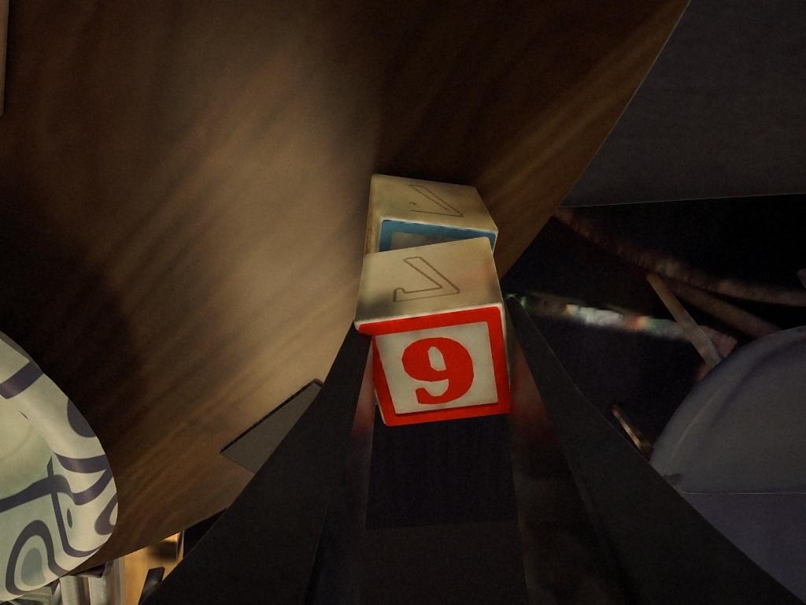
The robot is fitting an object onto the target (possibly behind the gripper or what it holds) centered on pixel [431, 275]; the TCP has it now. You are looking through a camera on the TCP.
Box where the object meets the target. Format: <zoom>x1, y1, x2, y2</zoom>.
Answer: <zoom>320, 200, 560, 440</zoom>
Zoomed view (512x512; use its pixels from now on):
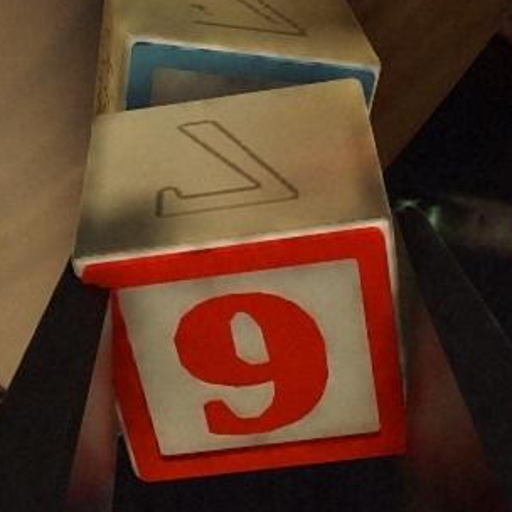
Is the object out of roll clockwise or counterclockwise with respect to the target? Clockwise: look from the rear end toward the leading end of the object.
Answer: counterclockwise
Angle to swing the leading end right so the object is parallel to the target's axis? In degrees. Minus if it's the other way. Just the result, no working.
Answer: -5
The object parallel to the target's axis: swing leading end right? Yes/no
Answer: no
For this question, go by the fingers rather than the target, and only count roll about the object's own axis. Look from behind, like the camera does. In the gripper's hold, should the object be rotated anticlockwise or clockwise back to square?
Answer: It should be rotated clockwise by 10 degrees.
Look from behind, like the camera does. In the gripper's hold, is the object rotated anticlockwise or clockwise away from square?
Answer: It's rotated anticlockwise by 10 degrees.
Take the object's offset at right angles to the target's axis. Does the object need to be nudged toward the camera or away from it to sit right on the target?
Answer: Toward it
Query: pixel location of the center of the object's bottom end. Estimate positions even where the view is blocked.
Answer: (245, 204)
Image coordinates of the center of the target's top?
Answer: (238, 160)
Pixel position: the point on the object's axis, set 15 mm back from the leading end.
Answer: (249, 284)
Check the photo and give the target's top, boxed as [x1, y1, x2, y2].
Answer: [103, 43, 384, 263]
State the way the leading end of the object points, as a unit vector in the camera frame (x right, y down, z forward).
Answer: [0.02, -0.57, 0.82]
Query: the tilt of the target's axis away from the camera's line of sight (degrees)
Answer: 33
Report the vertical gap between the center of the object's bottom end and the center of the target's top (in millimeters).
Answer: 5.5
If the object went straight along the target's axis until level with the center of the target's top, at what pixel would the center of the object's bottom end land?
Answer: (240, 178)
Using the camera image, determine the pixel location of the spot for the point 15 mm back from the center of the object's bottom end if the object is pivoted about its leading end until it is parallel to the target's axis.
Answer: (261, 283)
